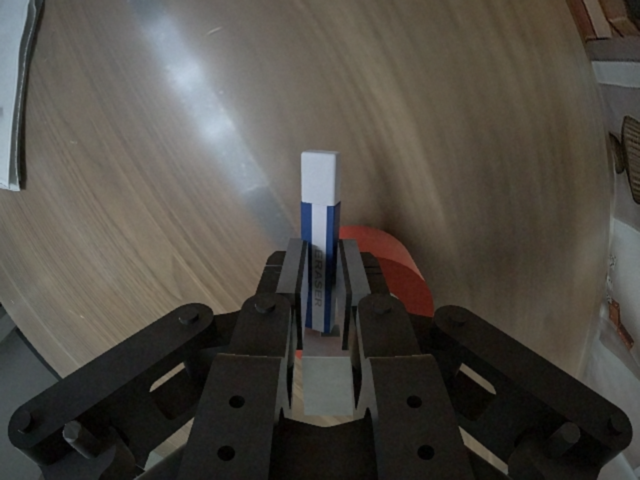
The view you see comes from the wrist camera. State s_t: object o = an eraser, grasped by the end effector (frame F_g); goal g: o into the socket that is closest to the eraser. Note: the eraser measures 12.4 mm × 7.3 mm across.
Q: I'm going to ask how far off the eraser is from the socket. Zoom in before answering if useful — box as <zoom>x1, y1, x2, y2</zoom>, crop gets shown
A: <zoom>250, 230, 390, 370</zoom>
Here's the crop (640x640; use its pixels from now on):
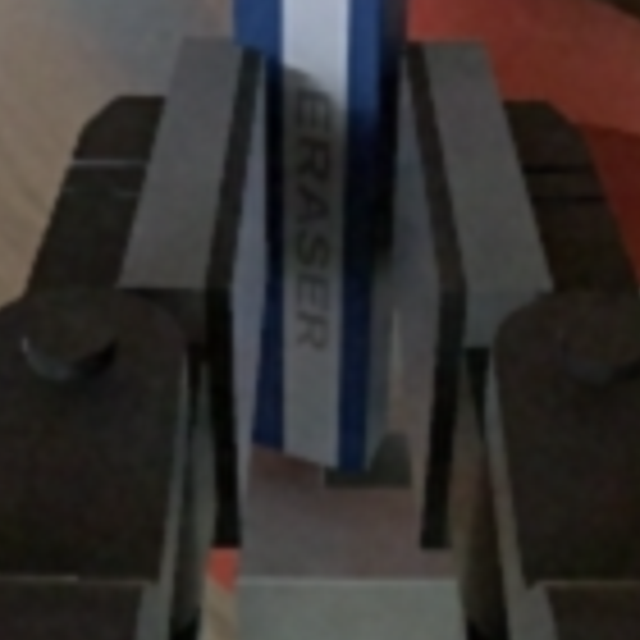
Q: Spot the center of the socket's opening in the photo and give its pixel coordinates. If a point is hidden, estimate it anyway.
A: [389, 459]
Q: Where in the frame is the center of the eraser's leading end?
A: [316, 436]
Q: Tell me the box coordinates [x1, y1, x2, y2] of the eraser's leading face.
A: [242, 397, 388, 478]
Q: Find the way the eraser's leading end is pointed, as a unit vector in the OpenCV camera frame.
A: [-0.01, 0.89, 0.45]
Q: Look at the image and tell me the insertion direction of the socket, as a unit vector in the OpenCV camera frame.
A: [-0.01, 0.91, 0.42]
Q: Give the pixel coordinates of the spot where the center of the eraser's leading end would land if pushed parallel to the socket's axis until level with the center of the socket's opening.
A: [316, 456]
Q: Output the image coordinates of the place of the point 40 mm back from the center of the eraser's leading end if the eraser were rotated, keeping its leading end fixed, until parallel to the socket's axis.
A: [319, 68]
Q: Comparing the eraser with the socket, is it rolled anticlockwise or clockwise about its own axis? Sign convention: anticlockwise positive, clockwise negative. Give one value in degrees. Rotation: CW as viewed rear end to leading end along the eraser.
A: -21
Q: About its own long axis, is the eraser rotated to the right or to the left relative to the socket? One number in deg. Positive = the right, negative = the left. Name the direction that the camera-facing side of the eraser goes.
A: -21
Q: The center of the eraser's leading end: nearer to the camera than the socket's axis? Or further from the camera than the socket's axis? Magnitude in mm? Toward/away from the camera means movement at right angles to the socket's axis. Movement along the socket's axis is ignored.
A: 0 mm
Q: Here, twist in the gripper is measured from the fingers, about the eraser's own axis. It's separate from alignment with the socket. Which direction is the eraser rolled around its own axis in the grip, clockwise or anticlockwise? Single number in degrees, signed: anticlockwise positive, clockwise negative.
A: -22
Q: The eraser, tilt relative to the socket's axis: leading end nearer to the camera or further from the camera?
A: further
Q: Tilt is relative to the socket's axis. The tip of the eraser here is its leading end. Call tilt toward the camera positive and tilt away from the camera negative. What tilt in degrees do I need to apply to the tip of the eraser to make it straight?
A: +2°
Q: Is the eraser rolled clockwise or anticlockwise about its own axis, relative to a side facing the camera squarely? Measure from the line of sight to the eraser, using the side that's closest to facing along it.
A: clockwise
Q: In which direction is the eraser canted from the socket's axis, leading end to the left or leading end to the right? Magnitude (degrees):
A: 0°
